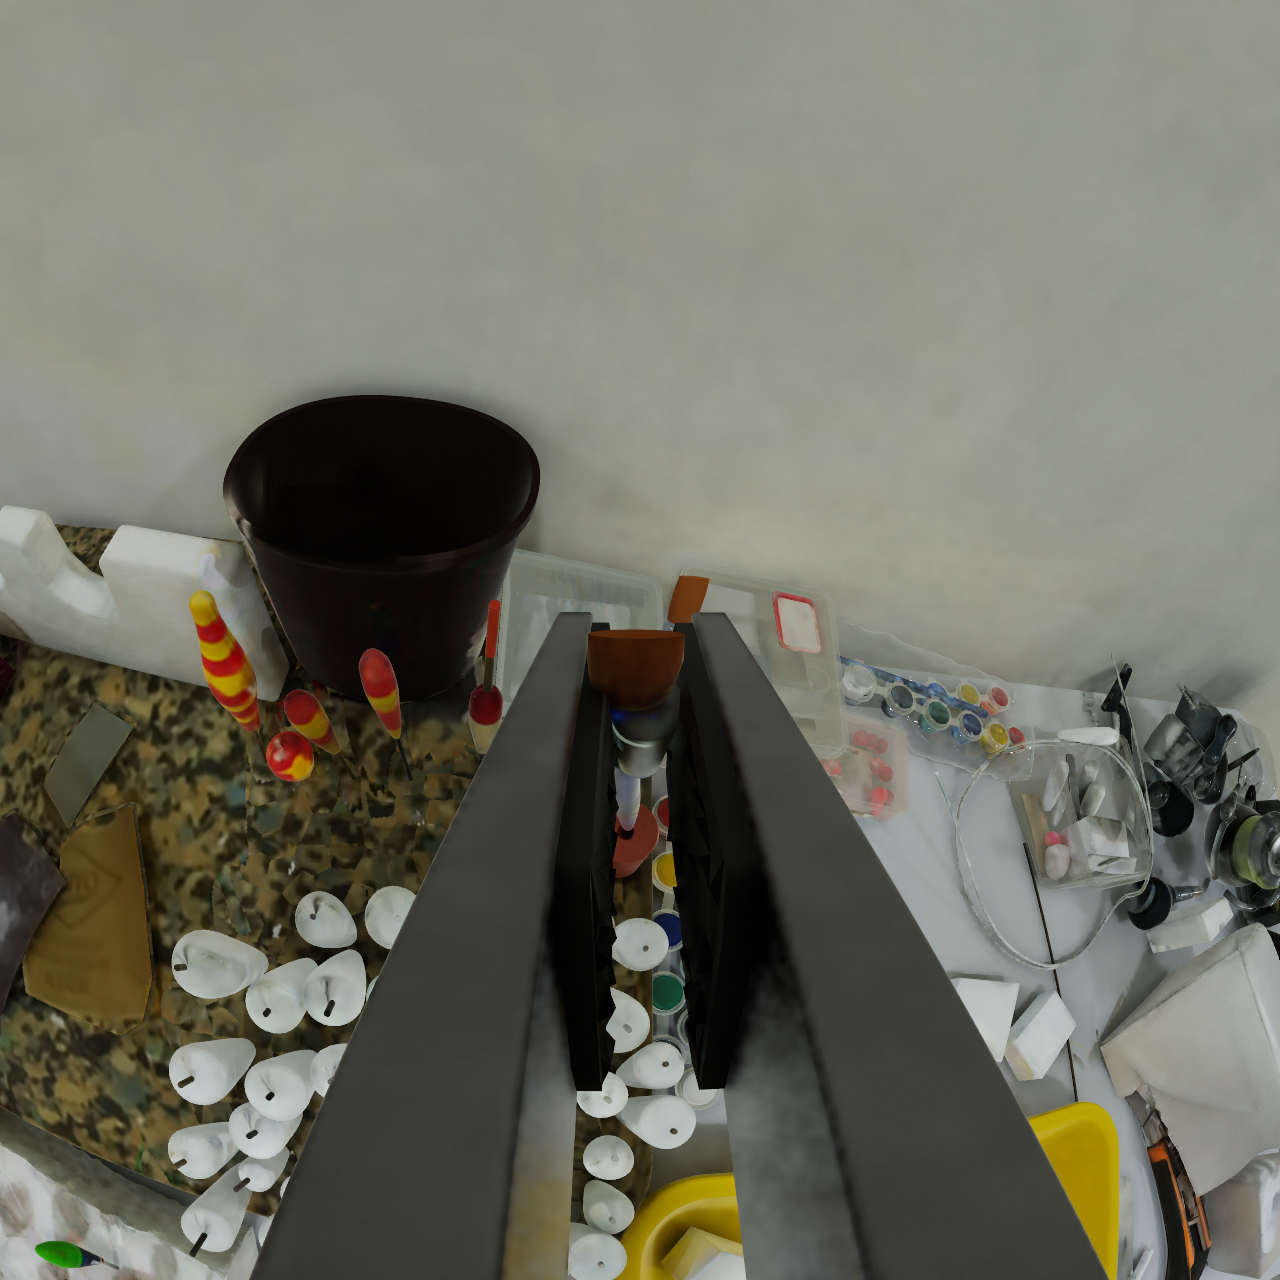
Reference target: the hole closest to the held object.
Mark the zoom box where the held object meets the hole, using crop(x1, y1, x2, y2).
crop(590, 780, 690, 880)
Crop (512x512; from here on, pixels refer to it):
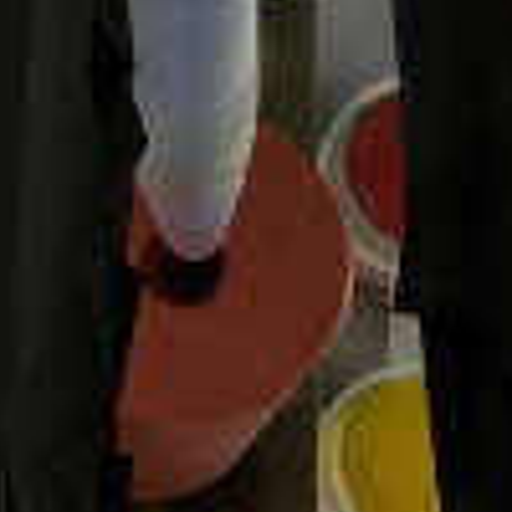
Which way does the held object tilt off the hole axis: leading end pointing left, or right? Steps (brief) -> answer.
Leading end at (194, 234)
50 mm back along its center line: (192, 127)
If it were straight, that would be at (124, 217)
The difference has a component of 67.1 px right
At about 23.41 px/mm, that's 67.1 / 23.41 = 2.9 mm
Its rear end leans asin(2.9 / 50) = 3° that way, so its leading end points left
Final answer: left
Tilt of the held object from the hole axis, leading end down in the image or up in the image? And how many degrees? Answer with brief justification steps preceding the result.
Leading end at (194, 234)
50 mm back along its center line: (192, 127)
If it were straight, that would be at (124, 217)
The difference has a component of 90.1 px up in the image
At about 23.19 px/mm, that's 90.1 / 23.19 = 3.9 mm
Its rear end leans asin(3.9 / 50) = 4° that way, so its leading end points down in the image
Final answer: down, 4°
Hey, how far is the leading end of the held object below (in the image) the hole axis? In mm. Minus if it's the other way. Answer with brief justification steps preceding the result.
Leading end at (194, 234), hole at (181, 264)
Gap along the axis ≈ 18.6 mm
Pushed straight in, it lands at (212, 238)
Its miss has a component of 25.9 px up in the image
Scale that way ≈ 15.77 px/mm
Offset = 25.9 / 15.77 = 1.6 mm
Final answer: -1.6
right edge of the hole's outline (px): (225, 264)
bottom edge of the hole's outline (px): (181, 307)
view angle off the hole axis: 4°
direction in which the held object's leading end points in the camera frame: [-0.02, 0.37, 0.93]
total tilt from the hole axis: 6°
